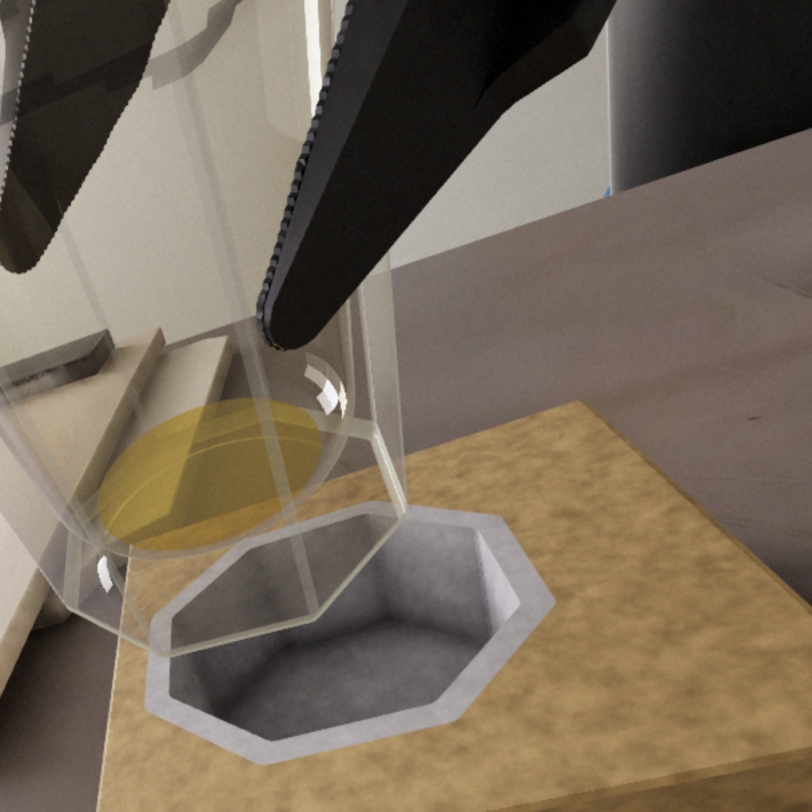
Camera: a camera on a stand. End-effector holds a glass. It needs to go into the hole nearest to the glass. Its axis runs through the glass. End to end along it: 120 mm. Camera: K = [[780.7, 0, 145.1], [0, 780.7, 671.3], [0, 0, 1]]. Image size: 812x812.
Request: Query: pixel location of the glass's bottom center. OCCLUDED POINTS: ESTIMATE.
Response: (224, 524)

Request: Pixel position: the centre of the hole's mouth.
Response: (324, 611)

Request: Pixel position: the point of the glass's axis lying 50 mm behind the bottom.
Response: (124, 244)

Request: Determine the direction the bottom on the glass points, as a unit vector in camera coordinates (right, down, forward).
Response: [0.34, 0.62, 0.71]

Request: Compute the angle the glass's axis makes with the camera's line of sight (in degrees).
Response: 52 degrees

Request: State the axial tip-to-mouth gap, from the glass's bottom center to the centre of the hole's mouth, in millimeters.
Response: 23.7 mm

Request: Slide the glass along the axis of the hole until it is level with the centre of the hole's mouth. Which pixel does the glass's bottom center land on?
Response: (261, 625)

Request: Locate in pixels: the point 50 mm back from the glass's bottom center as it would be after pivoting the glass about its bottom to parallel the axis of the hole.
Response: (117, 229)

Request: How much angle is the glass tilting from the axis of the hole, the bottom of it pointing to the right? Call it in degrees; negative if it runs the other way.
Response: -1

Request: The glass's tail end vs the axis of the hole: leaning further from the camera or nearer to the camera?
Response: Nearer

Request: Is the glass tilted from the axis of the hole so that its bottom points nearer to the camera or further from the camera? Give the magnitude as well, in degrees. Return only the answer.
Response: Further, 11 degrees

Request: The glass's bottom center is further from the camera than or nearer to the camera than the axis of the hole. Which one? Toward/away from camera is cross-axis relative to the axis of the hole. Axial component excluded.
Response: Further

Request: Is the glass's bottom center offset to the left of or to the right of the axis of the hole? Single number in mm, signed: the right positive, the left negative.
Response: -12.4

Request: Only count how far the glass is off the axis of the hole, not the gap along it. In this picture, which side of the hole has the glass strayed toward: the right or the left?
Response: It has strayed toward the left.

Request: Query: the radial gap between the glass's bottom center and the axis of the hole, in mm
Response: 12.6 mm
